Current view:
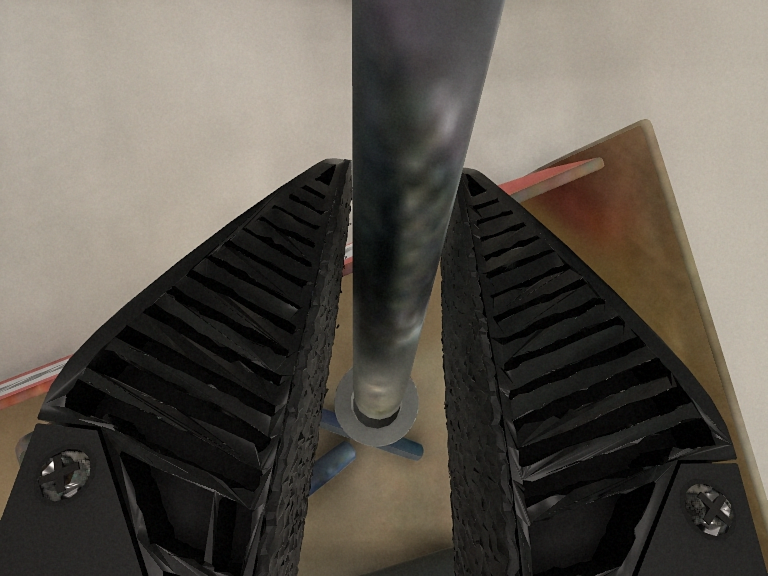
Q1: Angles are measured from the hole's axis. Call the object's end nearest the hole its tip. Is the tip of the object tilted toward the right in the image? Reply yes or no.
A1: no
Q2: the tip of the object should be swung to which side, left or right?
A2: right
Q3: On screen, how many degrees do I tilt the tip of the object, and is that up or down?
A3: 17°, up
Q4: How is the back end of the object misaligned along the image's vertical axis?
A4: Tilted up
